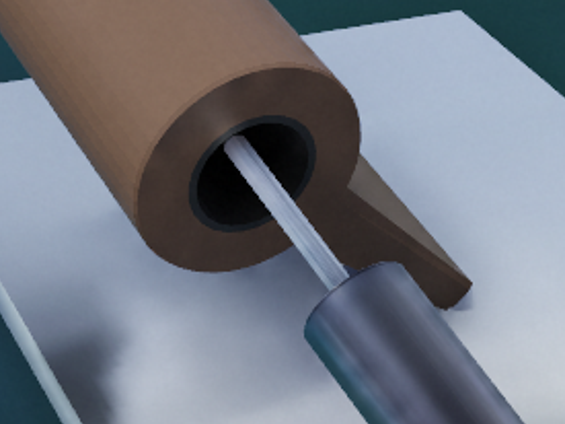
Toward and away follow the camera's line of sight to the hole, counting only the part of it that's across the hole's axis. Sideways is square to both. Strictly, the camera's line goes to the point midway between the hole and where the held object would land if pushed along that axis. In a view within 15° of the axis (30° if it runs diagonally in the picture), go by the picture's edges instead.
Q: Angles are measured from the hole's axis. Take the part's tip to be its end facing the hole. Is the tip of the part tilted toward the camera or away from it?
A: toward

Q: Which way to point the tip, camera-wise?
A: Away from the camera.

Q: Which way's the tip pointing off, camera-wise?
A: Toward the camera.

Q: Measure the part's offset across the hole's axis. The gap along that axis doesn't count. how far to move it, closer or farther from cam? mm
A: farther, 7.9 mm

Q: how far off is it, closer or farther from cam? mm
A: closer, 7.9 mm
